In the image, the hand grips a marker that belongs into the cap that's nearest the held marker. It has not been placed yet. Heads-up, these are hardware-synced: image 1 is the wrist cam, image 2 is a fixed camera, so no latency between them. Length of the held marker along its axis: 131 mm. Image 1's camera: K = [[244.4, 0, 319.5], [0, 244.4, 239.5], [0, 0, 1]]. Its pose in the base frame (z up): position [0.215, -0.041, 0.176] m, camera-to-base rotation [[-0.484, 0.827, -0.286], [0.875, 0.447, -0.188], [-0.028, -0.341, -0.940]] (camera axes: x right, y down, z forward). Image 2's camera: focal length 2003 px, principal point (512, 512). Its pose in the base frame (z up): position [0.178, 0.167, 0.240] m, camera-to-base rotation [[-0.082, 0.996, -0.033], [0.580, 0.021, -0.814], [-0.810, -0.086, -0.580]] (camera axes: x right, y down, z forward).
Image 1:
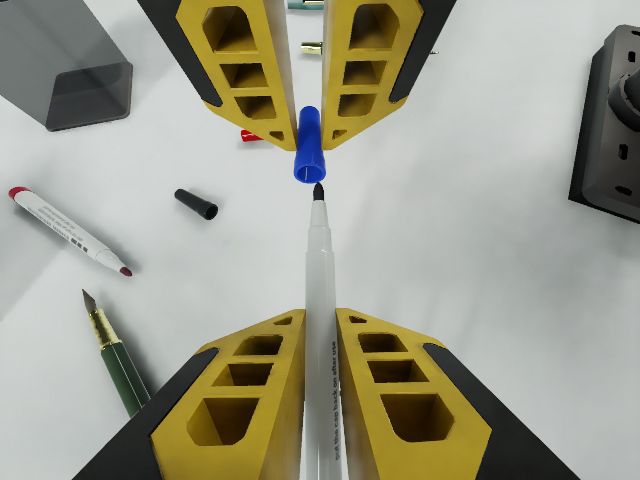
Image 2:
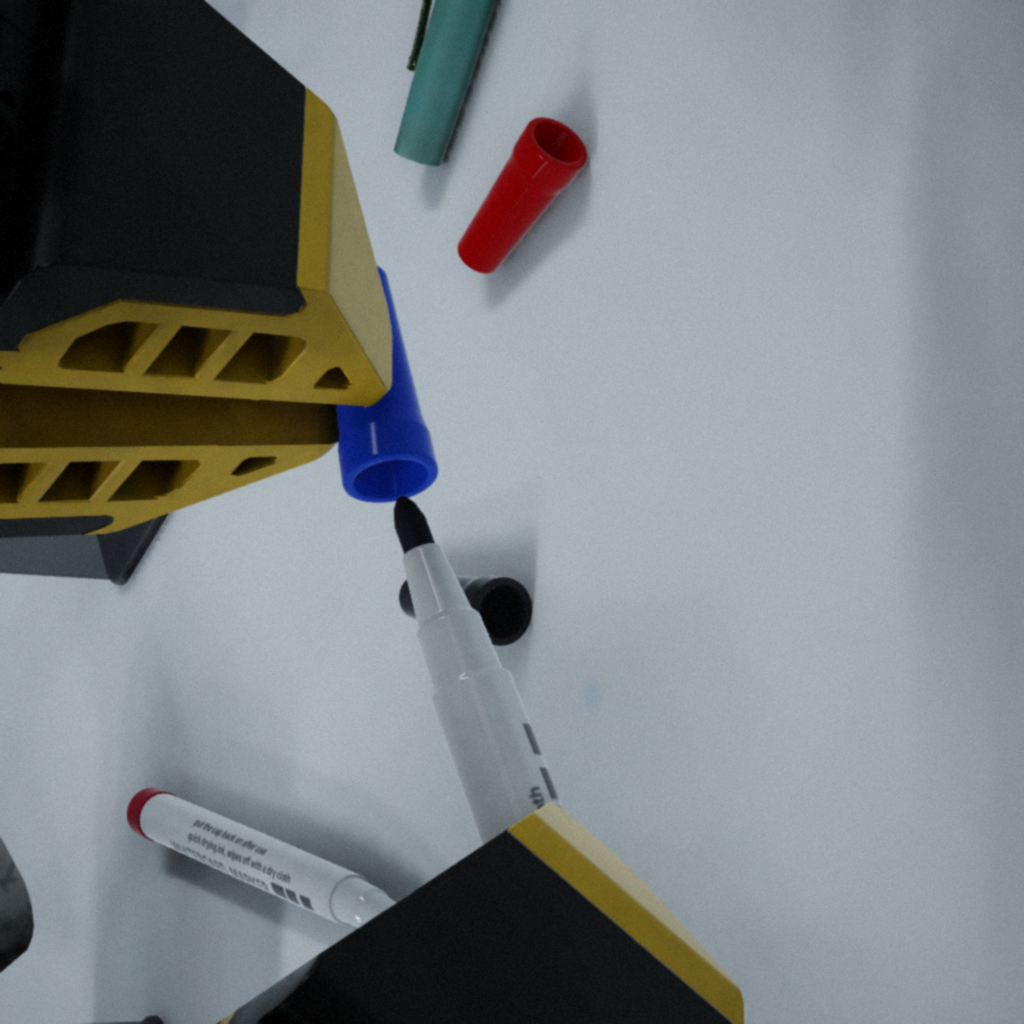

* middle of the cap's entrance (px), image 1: (309, 174)
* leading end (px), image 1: (318, 182)
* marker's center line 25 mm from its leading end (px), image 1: (319, 242)
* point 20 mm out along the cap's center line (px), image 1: (309, 216)
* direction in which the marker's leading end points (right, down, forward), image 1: [-0.02, -0.98, 0.19]
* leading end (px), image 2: (400, 497)
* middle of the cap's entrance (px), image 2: (391, 479)
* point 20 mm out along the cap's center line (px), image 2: (413, 604)
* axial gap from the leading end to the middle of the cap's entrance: 5.2 mm
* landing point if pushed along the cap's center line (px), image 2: (395, 465)
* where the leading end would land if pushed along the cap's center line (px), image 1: (318, 171)
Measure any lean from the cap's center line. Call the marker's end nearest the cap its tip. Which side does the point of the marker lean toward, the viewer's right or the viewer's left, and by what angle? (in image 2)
The viewer's left, 9°
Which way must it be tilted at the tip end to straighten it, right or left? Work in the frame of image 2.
right
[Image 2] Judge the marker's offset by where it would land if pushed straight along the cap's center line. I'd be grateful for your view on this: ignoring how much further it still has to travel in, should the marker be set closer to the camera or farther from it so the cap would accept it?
farther
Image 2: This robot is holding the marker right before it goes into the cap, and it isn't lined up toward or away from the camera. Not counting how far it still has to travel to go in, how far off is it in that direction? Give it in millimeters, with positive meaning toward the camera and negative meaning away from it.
+3.8 mm
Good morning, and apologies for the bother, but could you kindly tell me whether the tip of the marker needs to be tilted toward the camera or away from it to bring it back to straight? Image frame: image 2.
Away
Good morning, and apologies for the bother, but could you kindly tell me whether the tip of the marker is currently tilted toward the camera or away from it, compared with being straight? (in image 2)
Toward
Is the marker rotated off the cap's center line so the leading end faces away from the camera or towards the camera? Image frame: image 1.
towards
